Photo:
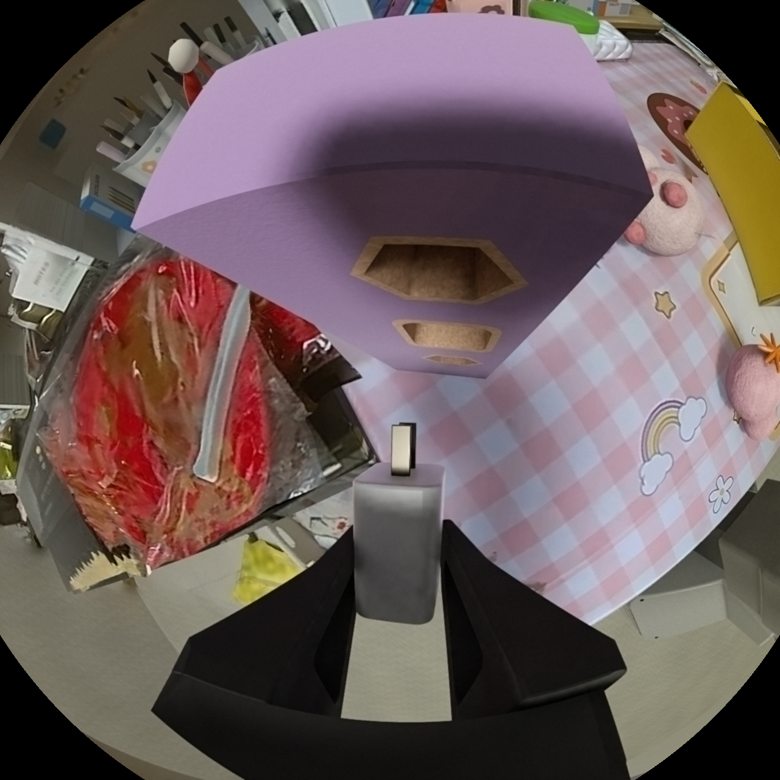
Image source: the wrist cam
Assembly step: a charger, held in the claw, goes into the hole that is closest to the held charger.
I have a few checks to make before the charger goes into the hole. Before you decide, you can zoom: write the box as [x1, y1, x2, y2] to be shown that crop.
[210, 130, 690, 610]
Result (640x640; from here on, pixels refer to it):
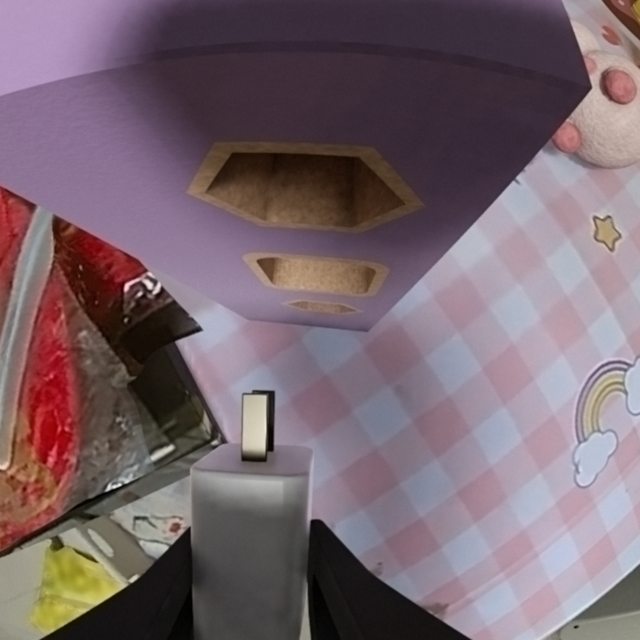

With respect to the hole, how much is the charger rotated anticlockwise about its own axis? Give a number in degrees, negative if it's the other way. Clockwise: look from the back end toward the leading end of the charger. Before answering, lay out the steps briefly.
Across its leading end, its midline runs from [247, 391] to [271, 391]
Matched to the hole, that would run from [247, 391] to [271, 391]
So it's rolled about 0°
=> 0

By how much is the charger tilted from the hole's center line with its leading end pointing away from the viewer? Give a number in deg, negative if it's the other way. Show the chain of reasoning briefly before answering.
Leading end at [259, 391]
50 mm back along its center line: [255, 578]
If it were straight, that would be at [236, 575]
The difference has a component of 0.9 px toward the viewer
At about 1.78 px/mm, that's 0.9 / 1.78 = 0.5 mm
Its back end leans asin(0.5 / 50) = 1° that way, so its leading end points away from the viewer
=> 1

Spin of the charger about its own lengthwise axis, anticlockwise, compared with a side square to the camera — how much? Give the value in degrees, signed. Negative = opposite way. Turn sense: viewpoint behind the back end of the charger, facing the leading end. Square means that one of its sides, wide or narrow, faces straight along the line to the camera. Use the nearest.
9

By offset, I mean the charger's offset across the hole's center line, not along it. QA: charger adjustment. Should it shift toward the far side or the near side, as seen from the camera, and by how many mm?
Far side, 3.7 mm

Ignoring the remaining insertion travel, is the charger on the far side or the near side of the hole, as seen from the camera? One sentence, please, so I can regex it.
It is on the near side.

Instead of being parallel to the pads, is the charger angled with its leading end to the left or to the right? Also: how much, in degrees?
0°

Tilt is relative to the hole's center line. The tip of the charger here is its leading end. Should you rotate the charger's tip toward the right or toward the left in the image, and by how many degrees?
Toward the right, 6°

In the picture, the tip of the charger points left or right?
left

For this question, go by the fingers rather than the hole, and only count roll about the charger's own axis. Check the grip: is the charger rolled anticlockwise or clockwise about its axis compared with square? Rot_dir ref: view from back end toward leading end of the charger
anticlockwise
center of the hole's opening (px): [317, 278]
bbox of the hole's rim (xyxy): [251, 256, 378, 295]
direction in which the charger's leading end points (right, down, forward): [0.01, -1.00, 0.05]
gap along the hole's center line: 29.8 mm
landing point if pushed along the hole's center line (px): [273, 270]
